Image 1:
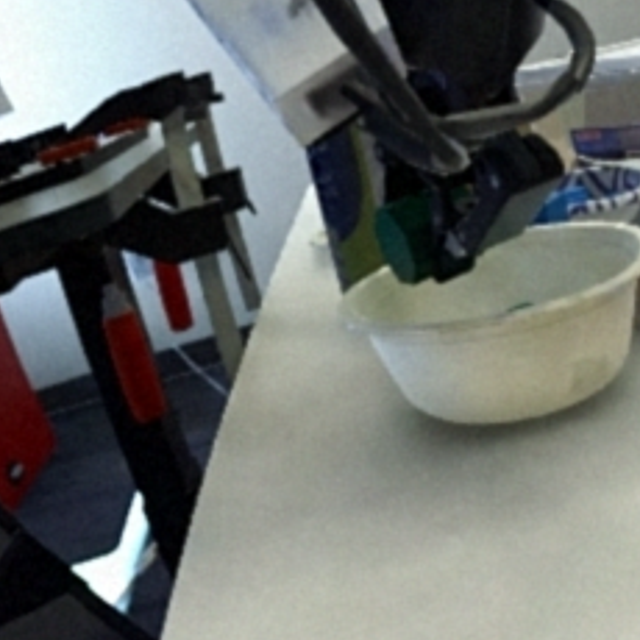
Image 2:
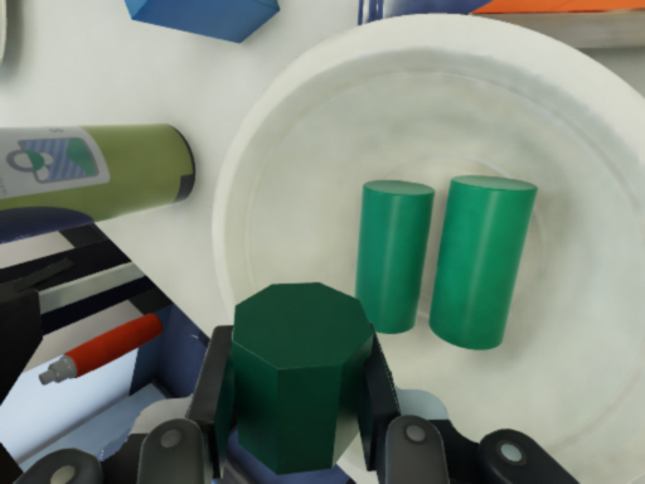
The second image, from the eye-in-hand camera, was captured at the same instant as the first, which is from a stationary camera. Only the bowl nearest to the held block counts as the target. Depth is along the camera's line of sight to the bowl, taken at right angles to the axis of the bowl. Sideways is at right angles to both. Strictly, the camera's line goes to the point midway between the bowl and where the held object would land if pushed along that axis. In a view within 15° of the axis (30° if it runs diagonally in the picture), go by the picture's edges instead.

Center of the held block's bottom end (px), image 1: (442, 268)
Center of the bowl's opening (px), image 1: (495, 269)
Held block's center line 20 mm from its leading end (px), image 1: (429, 229)
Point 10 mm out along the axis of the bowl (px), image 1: (491, 249)
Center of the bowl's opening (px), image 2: (387, 295)
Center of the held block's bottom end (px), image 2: (334, 339)
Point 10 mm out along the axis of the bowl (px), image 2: (374, 308)
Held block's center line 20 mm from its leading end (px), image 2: (297, 373)
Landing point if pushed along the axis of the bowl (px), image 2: (341, 332)
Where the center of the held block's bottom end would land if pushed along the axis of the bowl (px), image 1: (444, 278)

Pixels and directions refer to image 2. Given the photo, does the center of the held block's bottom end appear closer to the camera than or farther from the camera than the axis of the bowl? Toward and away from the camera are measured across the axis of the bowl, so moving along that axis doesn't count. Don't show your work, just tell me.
Farther

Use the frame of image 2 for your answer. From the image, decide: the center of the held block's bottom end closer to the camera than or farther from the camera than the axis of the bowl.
Farther

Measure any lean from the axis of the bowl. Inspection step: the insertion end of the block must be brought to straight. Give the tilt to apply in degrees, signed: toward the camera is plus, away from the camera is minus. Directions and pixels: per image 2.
-6°

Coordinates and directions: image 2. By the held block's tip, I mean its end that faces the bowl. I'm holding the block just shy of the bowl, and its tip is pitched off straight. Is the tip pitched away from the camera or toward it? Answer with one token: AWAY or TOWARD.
TOWARD

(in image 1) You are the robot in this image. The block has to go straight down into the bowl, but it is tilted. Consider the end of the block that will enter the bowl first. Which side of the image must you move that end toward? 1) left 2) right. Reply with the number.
1

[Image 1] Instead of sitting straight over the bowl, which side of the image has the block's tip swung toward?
Right
